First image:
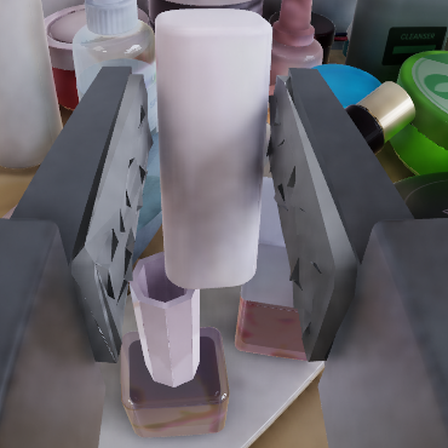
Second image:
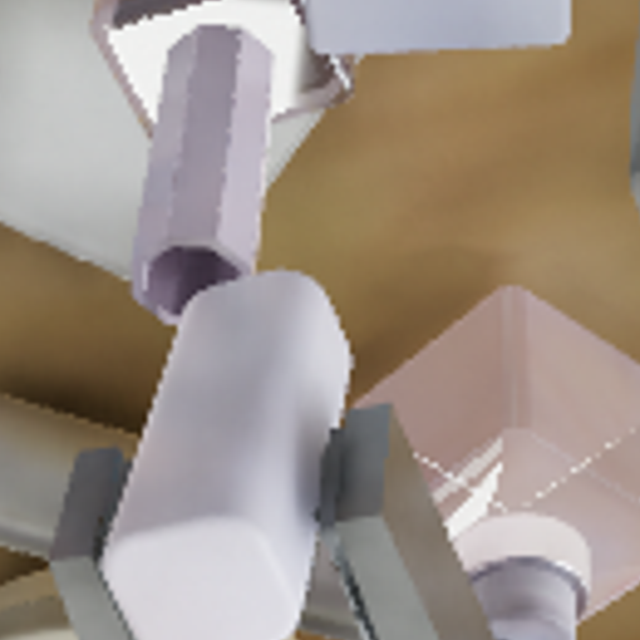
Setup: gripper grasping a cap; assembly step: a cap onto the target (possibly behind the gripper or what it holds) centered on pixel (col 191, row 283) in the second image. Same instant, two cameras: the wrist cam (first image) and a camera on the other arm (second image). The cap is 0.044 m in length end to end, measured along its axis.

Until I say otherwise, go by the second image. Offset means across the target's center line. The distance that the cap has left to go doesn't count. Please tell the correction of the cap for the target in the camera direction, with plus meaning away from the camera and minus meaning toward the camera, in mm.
+2 mm
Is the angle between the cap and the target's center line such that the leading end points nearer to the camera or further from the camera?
further
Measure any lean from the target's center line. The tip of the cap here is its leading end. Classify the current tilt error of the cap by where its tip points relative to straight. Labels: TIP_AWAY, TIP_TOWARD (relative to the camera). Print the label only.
TIP_AWAY
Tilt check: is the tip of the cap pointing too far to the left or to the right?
right
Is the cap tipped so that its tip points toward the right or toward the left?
Its tip points toward the right.
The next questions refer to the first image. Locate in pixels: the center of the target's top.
(164, 279)
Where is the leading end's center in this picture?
(208, 259)
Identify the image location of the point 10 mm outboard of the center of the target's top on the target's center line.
(161, 247)
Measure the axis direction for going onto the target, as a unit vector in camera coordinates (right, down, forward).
[-0.04, 0.77, 0.64]
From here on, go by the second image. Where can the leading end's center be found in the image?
(267, 339)
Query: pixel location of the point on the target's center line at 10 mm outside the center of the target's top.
(182, 346)
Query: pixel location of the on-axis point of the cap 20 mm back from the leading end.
(239, 445)
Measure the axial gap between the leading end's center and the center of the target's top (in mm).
9
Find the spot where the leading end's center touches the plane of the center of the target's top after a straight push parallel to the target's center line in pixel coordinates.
(273, 281)
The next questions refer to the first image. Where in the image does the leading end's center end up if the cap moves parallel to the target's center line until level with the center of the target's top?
(208, 287)
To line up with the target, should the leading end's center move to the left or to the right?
left
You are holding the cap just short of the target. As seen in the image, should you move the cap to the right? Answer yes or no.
No
